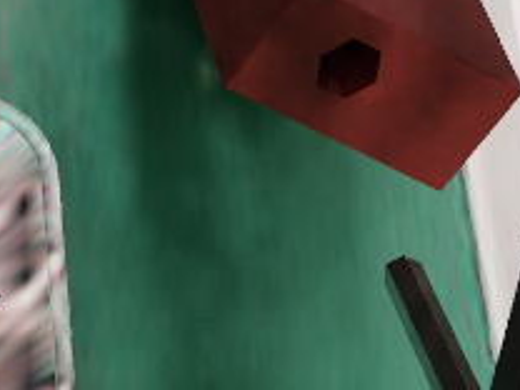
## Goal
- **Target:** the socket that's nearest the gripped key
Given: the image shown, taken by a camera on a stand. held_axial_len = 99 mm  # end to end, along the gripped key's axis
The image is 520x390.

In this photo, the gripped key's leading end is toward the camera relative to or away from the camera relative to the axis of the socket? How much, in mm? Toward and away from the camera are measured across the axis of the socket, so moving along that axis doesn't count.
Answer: 9.0 mm away
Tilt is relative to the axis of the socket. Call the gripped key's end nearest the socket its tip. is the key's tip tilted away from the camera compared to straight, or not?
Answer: yes
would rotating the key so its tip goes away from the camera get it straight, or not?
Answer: no
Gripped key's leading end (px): (402, 273)
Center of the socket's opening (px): (348, 68)
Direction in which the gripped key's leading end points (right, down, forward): [-0.18, -0.38, 0.91]
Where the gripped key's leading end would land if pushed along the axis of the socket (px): (345, 126)
